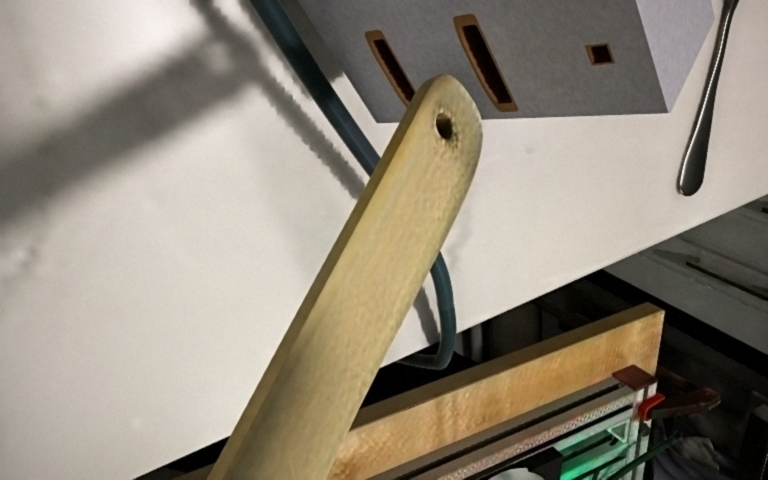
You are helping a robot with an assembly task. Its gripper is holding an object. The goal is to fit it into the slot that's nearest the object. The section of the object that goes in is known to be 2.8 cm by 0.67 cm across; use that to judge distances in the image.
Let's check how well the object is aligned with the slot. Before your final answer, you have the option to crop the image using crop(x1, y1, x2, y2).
crop(180, 0, 580, 400)
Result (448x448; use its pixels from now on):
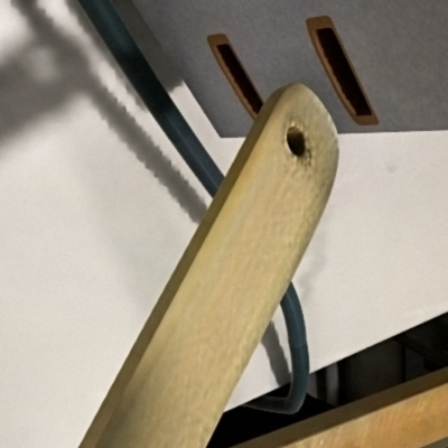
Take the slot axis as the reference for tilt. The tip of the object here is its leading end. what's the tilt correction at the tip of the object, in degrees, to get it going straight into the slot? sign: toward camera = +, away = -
+9°
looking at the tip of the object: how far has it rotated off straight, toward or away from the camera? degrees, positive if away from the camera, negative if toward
+9°
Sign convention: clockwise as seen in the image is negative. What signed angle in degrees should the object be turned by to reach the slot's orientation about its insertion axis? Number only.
-7
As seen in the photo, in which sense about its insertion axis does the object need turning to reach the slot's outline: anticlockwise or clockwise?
clockwise
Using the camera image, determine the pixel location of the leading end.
(316, 108)
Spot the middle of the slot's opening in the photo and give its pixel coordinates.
(341, 74)
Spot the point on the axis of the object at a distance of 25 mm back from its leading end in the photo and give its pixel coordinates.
(284, 173)
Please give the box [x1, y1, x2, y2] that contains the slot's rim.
[313, 27, 371, 116]
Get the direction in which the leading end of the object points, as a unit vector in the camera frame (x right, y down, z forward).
[0.37, -0.75, 0.55]
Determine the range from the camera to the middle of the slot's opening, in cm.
20.5 cm
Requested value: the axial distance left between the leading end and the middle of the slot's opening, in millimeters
13.6
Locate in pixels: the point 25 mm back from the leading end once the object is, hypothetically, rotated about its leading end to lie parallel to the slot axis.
(269, 176)
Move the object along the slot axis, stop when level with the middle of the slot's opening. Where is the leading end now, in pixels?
(339, 74)
